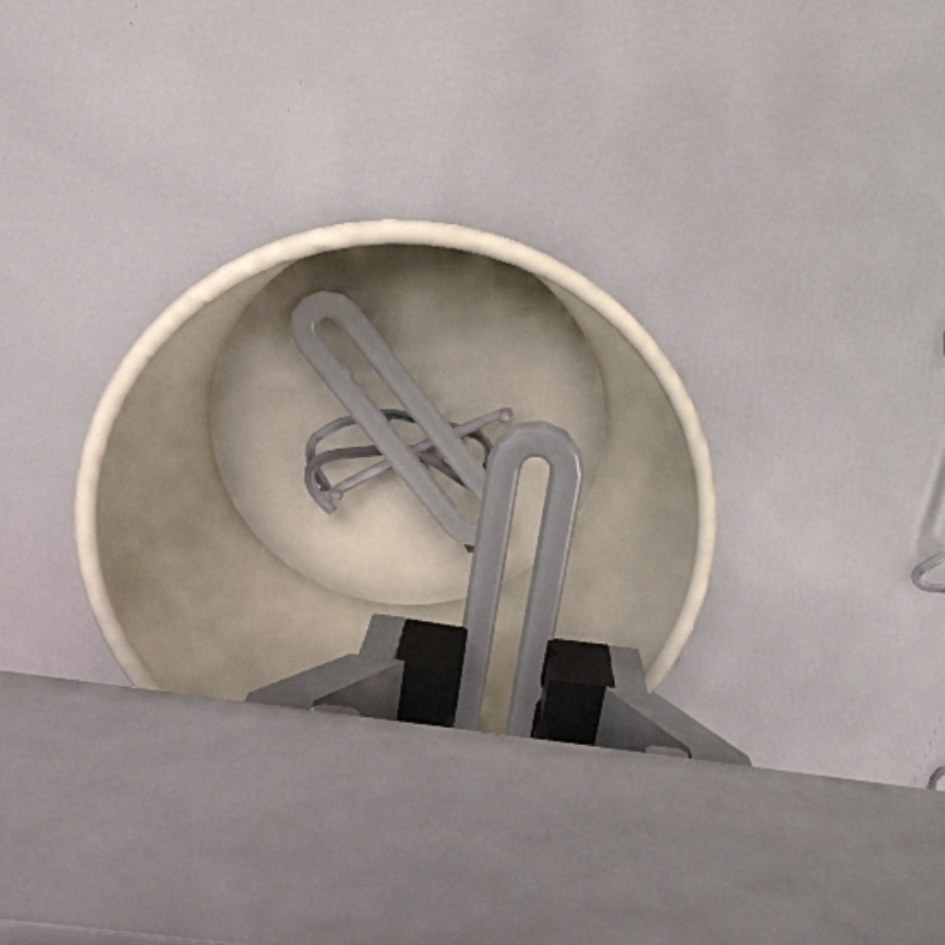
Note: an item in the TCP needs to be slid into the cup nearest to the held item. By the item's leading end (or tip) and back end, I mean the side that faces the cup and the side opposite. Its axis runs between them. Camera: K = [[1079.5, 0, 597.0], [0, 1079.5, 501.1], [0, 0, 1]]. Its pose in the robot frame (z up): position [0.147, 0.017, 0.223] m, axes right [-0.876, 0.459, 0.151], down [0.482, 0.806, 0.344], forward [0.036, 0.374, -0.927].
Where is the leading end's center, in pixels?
(511, 606)
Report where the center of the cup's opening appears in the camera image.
(410, 546)
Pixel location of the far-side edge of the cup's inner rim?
(436, 798)
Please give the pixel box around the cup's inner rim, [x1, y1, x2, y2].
[91, 243, 700, 798]
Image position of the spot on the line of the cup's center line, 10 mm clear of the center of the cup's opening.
(410, 573)
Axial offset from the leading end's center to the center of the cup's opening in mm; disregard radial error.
3 mm
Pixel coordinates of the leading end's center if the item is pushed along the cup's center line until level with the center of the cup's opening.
(510, 598)
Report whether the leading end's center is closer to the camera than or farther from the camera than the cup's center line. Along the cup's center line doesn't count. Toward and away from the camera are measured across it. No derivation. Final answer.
Farther
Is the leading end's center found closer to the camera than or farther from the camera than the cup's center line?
Farther
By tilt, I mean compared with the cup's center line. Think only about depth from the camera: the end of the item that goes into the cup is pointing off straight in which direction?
Away from the camera
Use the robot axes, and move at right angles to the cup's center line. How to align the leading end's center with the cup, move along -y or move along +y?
-y
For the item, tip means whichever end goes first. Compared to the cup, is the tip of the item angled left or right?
Right.
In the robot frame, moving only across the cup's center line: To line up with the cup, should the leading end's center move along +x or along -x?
+x
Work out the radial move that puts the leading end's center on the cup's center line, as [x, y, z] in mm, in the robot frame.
[8.6, -15.4, 0.0]
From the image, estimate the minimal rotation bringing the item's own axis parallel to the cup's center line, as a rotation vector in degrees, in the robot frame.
[-4, -4, 0]
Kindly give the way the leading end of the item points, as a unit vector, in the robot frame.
[-0.07, 0.07, -1.00]
